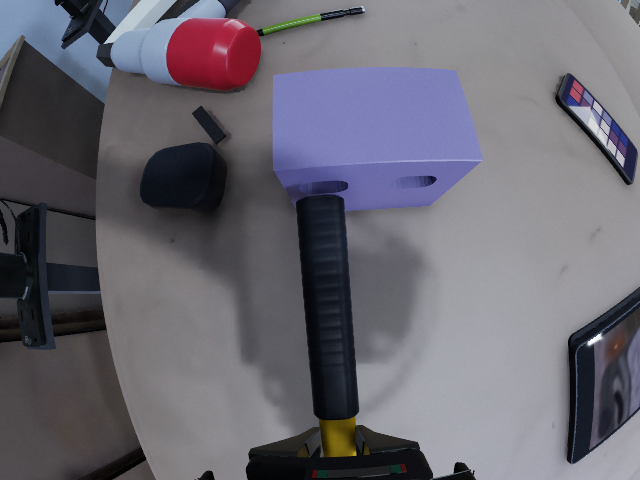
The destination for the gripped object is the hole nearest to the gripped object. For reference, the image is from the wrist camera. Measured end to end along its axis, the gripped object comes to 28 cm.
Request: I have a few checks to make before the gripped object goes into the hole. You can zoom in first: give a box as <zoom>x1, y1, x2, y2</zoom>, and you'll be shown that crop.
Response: <zoom>200, 160, 440, 400</zoom>
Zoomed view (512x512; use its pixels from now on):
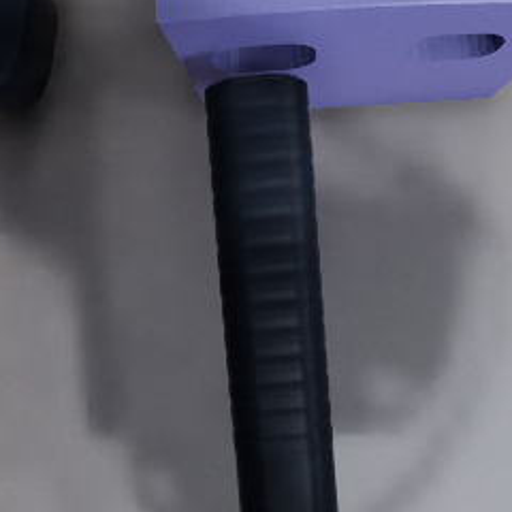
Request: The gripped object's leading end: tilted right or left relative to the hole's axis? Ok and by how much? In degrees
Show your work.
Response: Leading end at (255, 82)
50 mm back along its center line: (269, 261)
If it were straight, that would be at (266, 261)
The difference has a component of 2.9 px right
At about 3.68 px/mm, that's 2.9 / 3.68 = 0.8 mm
Its tail end leans asin(0.8 / 50) = 1° that way, so its leading end points left
=> 1° left
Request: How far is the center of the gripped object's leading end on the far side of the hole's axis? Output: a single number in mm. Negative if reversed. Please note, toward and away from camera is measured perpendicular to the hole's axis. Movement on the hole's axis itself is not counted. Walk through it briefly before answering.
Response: Leading end at (255, 82), hole at (265, 59)
Gap along the axis ≈ 7.8 mm
Pushed straight in, it lands at (253, 56)
Its miss has a component of 3.4 px to the near side
Scale that way ≈ 1.1 px/mm
Offset = 3.4 / 1.1 = 3.1 mm
=> -3.1
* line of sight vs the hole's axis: 72°
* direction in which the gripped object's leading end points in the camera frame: [-0.08, -0.99, 0.11]
